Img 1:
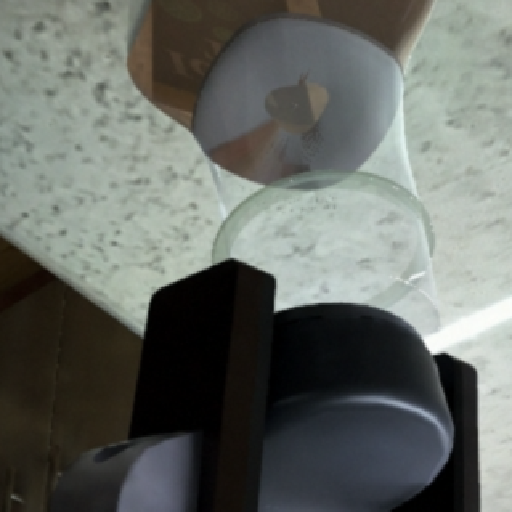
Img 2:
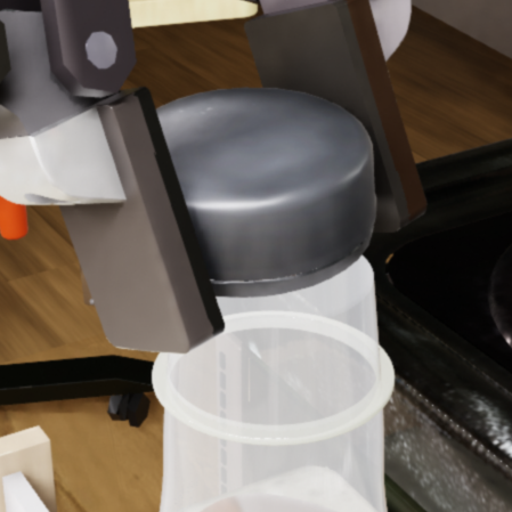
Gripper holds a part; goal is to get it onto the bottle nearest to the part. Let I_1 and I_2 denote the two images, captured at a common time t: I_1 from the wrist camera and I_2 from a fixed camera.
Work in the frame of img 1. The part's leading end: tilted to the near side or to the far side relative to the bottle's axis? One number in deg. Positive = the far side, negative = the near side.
-1
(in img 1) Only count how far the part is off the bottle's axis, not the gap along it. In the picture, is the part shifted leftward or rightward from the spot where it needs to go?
It's shifted leftward.
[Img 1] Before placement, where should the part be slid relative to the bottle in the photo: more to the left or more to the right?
It should be slid more to the right.
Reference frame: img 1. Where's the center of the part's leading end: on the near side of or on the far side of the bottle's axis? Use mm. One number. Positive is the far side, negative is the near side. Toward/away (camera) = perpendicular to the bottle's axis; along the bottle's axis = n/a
3.7
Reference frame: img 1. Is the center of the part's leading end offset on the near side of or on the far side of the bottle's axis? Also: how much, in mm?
3.7 mm to the far side
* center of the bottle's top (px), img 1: [345, 341]
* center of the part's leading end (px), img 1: [306, 383]
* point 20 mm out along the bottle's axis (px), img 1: [368, 454]
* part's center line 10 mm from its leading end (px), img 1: [320, 438]
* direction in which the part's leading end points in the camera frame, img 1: [-0.16, -0.67, 0.72]
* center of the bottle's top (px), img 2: [273, 271]
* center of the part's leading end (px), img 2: [245, 229]
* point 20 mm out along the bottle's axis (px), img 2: [273, 152]
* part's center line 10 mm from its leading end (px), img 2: [244, 173]
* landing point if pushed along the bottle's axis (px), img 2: [245, 251]
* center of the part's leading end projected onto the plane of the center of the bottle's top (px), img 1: [303, 363]
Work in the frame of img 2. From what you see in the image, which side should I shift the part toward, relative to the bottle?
The right
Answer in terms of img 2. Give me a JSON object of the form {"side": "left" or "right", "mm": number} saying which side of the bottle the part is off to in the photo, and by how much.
{"side": "left", "mm": 4.3}
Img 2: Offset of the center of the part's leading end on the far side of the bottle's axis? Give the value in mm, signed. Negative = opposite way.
7.0
